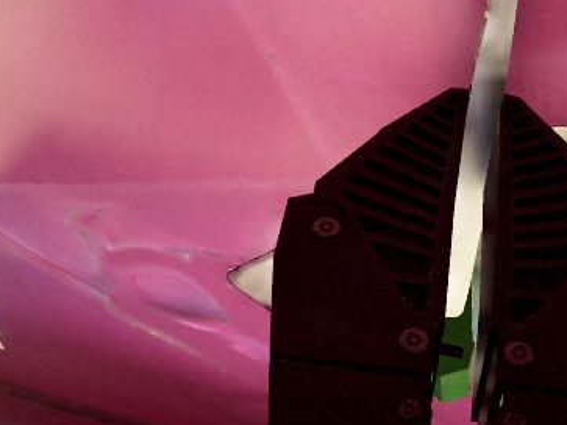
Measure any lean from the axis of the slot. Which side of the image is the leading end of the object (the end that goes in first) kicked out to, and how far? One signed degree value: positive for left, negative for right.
8°

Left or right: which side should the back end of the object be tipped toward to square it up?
Left

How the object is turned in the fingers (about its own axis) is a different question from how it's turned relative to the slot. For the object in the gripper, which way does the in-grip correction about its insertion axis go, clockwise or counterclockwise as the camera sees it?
clockwise

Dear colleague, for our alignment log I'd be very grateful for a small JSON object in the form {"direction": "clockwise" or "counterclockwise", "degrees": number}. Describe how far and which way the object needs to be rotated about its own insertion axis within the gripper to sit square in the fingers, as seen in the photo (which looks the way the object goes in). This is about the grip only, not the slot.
{"direction": "clockwise", "degrees": 7}

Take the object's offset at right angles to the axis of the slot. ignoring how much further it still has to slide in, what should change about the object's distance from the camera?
make it closer

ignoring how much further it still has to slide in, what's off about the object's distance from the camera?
it's too far

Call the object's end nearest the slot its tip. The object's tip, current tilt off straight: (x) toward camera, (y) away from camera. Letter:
x

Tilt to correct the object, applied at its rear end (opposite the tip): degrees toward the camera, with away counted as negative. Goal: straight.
4°

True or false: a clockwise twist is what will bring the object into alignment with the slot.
True

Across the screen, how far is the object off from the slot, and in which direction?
1.0 mm to the right

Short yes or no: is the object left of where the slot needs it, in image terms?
No
